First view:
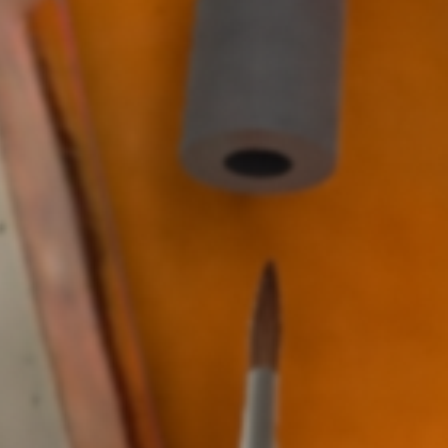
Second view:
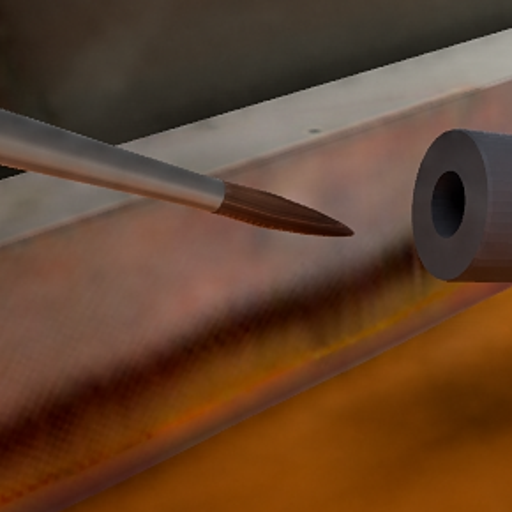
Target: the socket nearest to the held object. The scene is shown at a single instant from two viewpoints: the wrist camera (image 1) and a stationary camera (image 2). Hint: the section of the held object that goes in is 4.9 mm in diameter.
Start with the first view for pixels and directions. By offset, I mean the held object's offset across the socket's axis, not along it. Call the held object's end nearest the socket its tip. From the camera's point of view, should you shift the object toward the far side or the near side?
The near side
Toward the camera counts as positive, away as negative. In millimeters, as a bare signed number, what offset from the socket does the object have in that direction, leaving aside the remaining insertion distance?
-3.6
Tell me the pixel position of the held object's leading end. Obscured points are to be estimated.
(270, 259)
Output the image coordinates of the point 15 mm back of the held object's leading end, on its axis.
(264, 351)
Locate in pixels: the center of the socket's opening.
(258, 163)
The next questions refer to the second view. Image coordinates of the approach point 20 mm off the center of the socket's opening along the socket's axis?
(304, 194)
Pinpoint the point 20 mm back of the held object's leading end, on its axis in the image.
(204, 193)
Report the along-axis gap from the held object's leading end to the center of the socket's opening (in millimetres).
13.2
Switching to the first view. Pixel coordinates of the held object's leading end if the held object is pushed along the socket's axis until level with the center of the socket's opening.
(276, 176)
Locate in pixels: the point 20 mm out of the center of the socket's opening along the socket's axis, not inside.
(248, 294)
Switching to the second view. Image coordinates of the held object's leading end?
(353, 233)
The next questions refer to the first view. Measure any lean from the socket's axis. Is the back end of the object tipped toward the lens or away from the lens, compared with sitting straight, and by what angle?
Toward the lens, 13.2°
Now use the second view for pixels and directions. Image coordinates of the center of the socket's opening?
(447, 204)
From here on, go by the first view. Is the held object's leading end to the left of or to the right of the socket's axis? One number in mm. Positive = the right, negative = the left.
2.5
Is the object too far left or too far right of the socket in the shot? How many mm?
Right, 2.5 mm
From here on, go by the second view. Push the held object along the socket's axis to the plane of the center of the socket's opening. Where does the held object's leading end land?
(445, 237)
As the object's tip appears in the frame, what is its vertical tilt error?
Tip tilted down
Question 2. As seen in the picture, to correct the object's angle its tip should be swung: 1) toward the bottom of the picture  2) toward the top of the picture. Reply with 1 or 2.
2
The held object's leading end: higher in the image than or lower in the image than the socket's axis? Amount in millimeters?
4.4 mm lower
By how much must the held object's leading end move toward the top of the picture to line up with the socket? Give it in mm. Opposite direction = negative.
4.4
